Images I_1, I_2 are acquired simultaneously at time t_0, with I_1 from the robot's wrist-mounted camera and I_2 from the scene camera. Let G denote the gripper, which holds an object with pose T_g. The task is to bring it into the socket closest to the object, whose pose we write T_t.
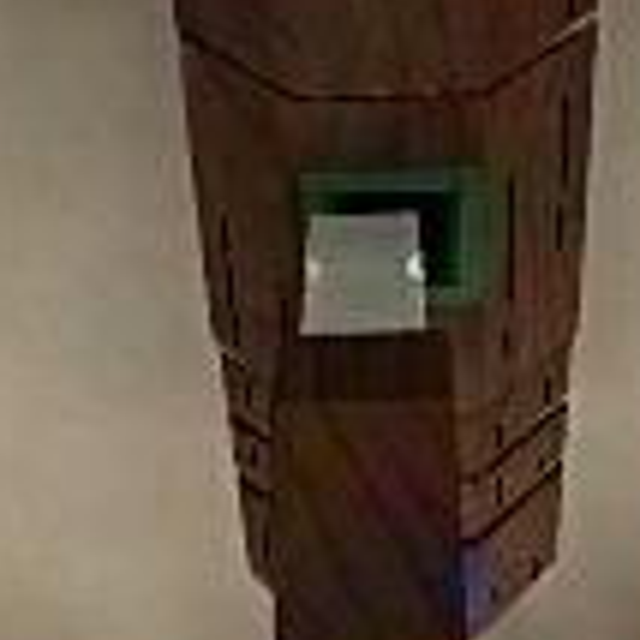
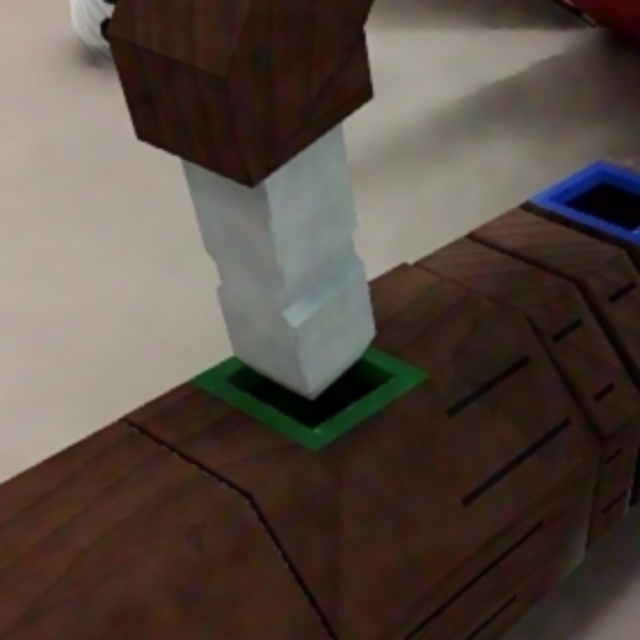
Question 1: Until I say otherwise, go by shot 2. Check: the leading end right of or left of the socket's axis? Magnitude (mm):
left, 0.1 mm

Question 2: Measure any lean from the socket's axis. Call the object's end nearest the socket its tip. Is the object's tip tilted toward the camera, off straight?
No.

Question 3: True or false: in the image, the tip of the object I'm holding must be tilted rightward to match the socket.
False

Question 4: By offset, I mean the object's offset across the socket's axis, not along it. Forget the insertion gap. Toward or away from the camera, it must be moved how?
Away from the camera

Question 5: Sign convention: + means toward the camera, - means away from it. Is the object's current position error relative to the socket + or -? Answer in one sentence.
The error is +.
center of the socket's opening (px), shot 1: (394, 240)
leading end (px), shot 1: (366, 246)
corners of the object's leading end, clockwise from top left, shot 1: (319, 209), (408, 205), (411, 283), (324, 286)
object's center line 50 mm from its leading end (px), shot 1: (367, 511)
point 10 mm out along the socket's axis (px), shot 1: (397, 297)
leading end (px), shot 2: (309, 365)
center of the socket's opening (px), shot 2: (310, 377)
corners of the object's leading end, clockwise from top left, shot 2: (249, 374), (306, 325), (369, 356), (312, 407)
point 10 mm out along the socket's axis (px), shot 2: (310, 308)
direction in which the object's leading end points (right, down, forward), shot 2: [0.09, 0.72, 0.69]
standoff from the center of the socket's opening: 5.1 mm
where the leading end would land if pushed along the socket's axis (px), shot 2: (309, 400)
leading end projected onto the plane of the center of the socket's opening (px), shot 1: (365, 218)

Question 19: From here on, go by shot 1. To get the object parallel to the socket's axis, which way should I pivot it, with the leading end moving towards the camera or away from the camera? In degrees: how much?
towards, 13°

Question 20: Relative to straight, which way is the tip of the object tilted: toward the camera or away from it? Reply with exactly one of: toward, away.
away
